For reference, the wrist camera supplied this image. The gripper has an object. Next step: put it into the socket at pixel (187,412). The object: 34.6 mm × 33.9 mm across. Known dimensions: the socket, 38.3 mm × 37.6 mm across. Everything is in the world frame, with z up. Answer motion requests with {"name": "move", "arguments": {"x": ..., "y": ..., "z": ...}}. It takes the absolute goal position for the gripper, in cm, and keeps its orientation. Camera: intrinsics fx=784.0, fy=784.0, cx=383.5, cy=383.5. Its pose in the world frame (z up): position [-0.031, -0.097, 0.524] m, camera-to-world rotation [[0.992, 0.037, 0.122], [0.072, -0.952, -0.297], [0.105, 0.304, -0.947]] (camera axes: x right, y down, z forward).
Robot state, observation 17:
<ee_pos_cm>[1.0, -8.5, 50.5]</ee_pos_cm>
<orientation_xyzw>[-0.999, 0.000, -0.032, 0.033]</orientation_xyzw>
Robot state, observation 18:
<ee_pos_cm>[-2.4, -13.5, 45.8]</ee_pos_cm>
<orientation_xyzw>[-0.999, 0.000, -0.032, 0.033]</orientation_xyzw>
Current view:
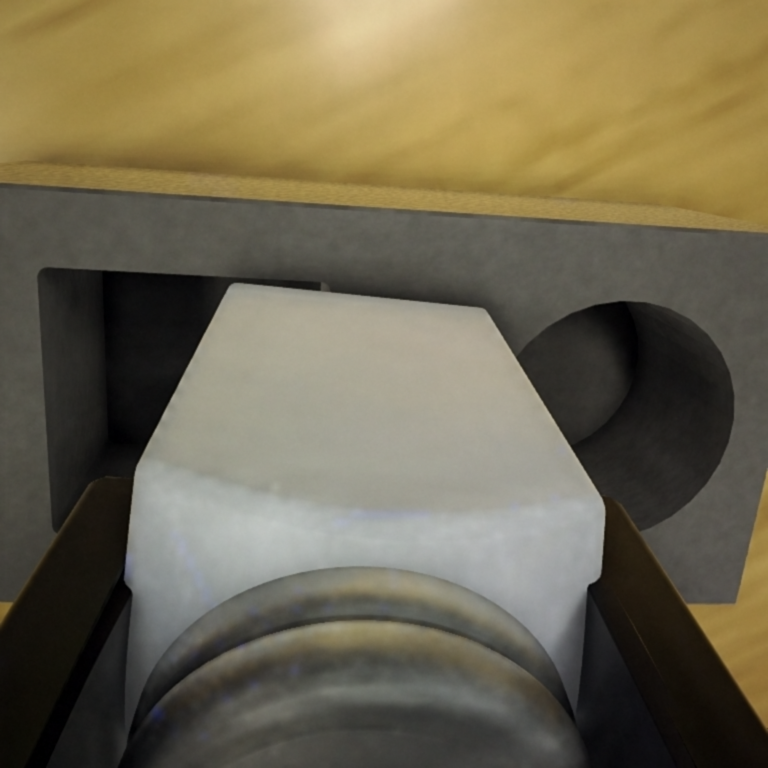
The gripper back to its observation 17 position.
{"name": "move", "arguments": {"x": 1.0, "y": -8.5, "z": 50.5}}
